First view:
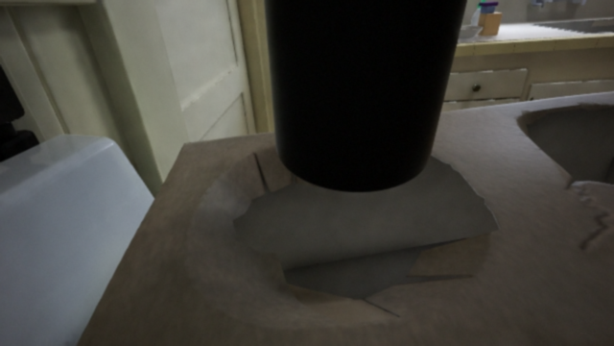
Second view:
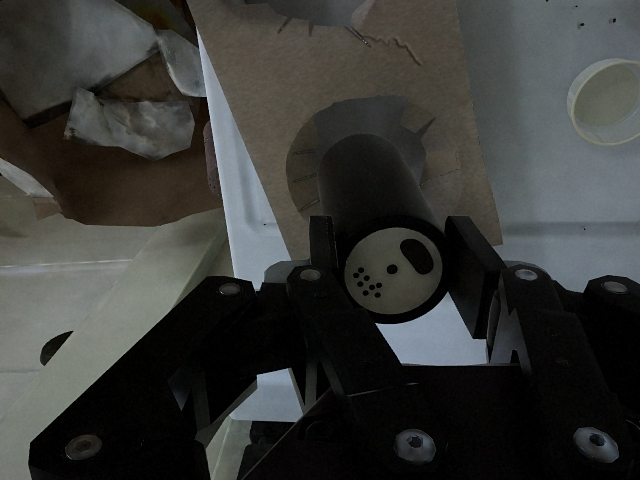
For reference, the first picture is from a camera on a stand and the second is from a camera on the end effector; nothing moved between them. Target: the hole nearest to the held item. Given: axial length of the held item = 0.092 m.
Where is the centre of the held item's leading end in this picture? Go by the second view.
(361, 176)
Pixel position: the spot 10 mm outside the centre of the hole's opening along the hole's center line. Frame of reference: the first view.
(329, 164)
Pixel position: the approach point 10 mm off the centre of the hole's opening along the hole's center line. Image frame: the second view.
(372, 185)
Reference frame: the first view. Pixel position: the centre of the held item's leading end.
(351, 145)
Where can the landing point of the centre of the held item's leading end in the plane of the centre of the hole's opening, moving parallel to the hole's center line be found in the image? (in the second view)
(363, 166)
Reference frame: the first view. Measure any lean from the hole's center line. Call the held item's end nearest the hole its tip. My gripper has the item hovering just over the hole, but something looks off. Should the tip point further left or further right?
Further right.
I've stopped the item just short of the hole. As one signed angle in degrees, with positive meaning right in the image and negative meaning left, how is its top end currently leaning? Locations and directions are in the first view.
4°
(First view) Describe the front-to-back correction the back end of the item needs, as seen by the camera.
Leaning away from the camera
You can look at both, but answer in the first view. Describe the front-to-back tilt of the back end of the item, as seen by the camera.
Leaning toward the camera
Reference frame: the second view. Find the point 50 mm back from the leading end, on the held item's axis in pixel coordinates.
(375, 219)
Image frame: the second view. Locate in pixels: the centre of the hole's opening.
(373, 177)
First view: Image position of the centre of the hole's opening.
(331, 195)
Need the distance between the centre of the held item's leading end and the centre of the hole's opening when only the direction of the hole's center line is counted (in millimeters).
13.1 mm
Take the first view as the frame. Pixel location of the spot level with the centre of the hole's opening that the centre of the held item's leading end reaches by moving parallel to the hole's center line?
(351, 186)
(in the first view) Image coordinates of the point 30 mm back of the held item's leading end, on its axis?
(359, 26)
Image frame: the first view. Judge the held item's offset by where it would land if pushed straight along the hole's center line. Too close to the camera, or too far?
Too far.
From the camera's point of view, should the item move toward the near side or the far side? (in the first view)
Toward the near side.
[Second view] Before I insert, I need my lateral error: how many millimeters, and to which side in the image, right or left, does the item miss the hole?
5.2 mm, left
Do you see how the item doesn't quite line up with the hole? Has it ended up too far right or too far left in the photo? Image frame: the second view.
It's ended up too far left.
